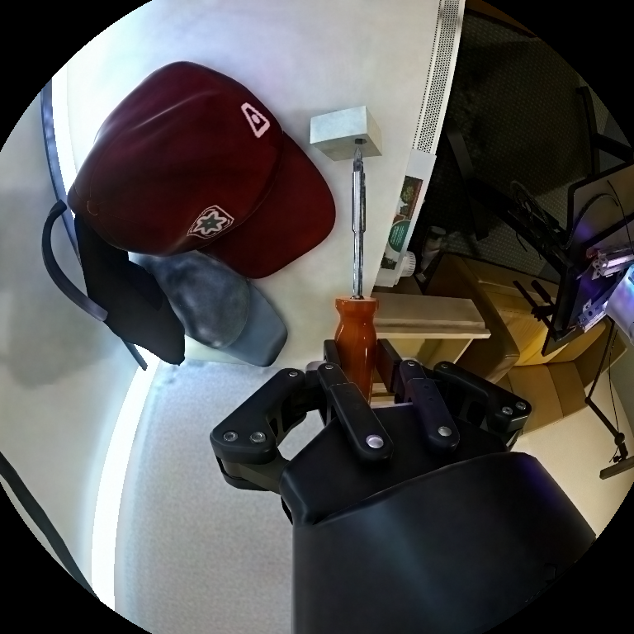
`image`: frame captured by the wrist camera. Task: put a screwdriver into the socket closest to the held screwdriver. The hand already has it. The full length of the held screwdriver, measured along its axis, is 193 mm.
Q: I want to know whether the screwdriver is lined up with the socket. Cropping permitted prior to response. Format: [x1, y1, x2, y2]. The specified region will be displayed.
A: [290, 120, 390, 220]
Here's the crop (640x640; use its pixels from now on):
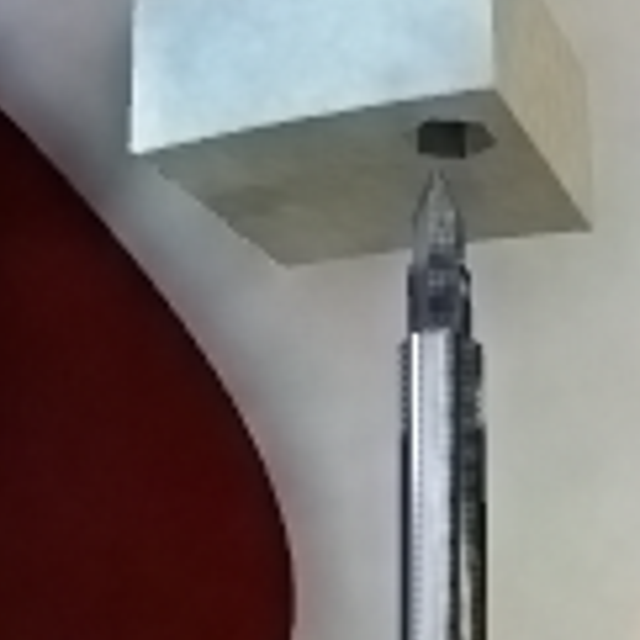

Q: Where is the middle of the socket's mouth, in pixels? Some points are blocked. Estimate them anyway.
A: (449, 139)

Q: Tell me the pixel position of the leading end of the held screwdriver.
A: (436, 174)

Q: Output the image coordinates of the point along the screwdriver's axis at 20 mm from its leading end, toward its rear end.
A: (440, 333)

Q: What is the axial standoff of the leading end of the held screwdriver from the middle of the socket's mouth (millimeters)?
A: 3.5

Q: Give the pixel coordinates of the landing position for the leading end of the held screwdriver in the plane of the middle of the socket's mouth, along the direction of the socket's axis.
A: (435, 147)

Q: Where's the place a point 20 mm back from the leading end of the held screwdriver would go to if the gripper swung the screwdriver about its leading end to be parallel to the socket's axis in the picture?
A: (438, 334)

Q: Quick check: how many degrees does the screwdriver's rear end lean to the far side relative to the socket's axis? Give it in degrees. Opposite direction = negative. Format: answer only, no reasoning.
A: 0

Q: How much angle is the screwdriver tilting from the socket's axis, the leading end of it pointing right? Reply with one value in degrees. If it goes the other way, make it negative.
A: -1

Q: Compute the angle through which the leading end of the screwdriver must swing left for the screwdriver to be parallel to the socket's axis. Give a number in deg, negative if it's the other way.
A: -1

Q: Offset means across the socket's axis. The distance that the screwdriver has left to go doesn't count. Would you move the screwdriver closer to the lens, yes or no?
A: Yes

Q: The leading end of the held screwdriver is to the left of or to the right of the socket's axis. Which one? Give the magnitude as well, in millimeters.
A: 1.5 mm left

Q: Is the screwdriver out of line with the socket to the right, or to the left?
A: left
